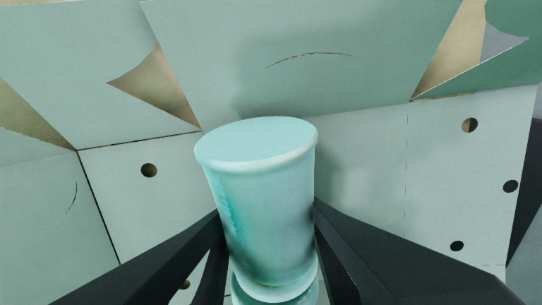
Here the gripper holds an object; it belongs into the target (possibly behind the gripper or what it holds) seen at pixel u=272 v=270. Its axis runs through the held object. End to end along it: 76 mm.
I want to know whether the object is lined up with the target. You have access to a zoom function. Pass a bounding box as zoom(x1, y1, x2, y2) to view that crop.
zoom(160, 65, 400, 305)
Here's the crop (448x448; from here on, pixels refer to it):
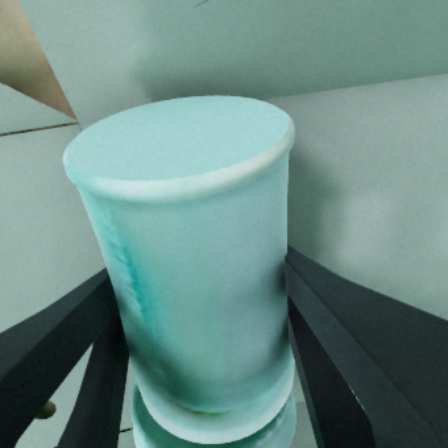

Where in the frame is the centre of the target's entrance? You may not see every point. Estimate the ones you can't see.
x=210, y=383

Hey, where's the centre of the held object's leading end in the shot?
x=215, y=361

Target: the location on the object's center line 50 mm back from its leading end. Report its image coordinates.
x=193, y=226

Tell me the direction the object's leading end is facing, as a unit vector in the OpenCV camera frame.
[0.12, 0.89, 0.43]

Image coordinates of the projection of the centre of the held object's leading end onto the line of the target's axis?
x=205, y=356

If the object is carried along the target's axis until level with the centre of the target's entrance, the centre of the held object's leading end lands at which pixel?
x=219, y=389

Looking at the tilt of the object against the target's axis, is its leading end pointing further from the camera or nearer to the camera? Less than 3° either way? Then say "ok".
Further

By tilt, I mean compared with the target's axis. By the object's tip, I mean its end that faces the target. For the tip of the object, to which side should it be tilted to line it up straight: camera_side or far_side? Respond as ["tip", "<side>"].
["tip", "camera_side"]

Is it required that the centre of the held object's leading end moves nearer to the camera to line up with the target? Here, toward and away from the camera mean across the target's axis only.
No

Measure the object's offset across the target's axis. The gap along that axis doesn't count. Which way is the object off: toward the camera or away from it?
Toward the camera, 3.1 mm.
